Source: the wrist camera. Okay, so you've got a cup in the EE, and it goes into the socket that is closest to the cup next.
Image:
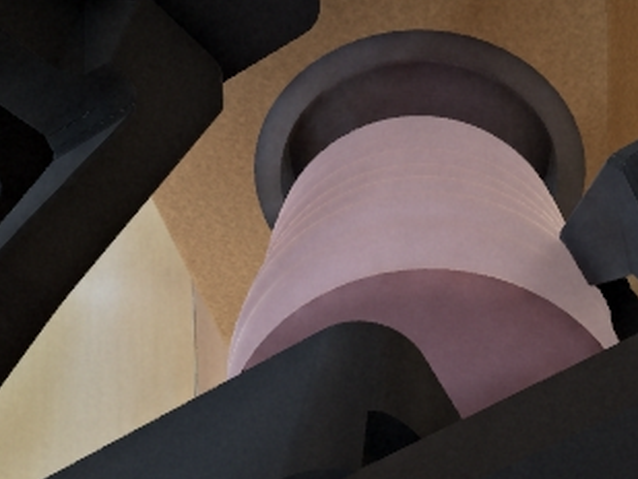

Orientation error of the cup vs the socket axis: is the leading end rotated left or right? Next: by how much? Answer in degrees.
0°

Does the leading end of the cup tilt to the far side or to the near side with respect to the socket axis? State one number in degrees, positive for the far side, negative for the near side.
+22

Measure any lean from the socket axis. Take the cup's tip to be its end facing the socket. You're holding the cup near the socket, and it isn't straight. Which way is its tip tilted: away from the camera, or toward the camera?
away

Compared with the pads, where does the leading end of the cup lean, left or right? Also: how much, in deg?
right, 1°

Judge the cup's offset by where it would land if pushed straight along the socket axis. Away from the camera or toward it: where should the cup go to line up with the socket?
Toward it

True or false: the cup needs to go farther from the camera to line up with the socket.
False

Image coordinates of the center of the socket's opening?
(418, 189)

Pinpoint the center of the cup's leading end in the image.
(417, 262)

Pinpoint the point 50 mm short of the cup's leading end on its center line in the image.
(416, 335)

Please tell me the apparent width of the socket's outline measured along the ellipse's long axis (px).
278 px

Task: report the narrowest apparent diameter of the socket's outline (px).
232 px

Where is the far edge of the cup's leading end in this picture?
(414, 390)

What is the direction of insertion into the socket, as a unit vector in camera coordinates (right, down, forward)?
[0.04, -0.69, 0.73]

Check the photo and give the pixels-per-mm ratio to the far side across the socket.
2.9

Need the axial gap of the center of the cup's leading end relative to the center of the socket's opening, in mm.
22.0 mm

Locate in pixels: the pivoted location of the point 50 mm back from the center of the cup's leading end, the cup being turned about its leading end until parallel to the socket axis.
(414, 407)

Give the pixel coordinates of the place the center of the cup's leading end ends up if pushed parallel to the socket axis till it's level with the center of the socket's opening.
(418, 213)
